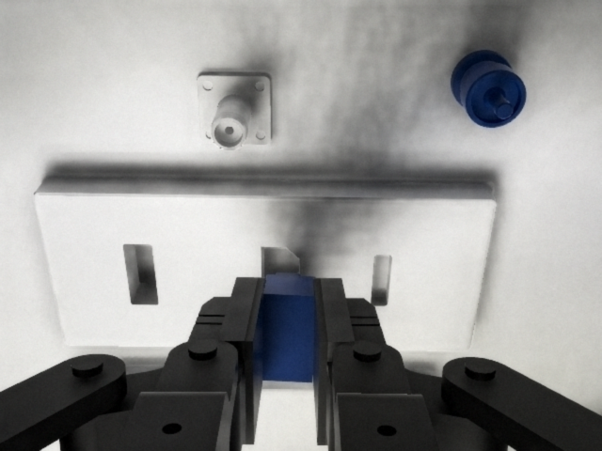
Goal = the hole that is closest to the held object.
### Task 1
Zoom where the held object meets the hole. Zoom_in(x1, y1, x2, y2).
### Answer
zoom_in(190, 220, 400, 430)
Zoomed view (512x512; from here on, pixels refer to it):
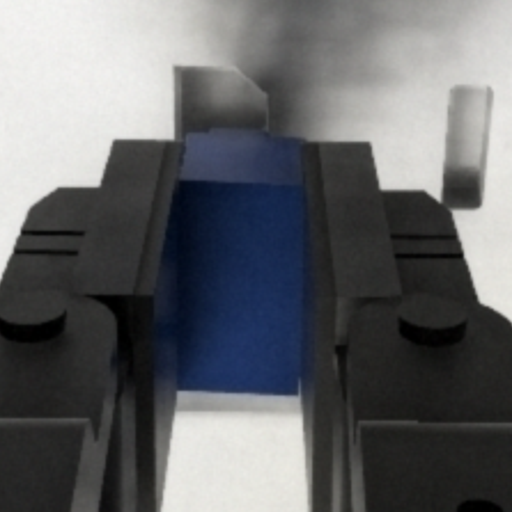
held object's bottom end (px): (244, 201)
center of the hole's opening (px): (221, 138)
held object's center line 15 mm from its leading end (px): (241, 248)
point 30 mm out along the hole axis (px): (210, 319)
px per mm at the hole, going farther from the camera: 7.5
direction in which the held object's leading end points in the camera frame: [0.00, -0.20, 0.98]
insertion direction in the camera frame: [0.01, -0.50, 0.87]
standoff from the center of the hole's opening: 4 mm
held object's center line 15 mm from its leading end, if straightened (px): (240, 290)
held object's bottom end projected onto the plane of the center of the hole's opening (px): (244, 178)
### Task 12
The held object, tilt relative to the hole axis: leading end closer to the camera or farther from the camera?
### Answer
farther
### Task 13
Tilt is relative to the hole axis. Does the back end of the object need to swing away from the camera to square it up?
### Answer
Yes
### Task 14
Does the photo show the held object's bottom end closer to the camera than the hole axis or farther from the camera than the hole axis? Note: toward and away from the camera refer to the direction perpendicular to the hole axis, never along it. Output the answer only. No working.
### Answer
farther
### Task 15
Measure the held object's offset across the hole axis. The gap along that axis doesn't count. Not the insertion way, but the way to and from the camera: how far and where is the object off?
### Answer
5 mm too far from the camera
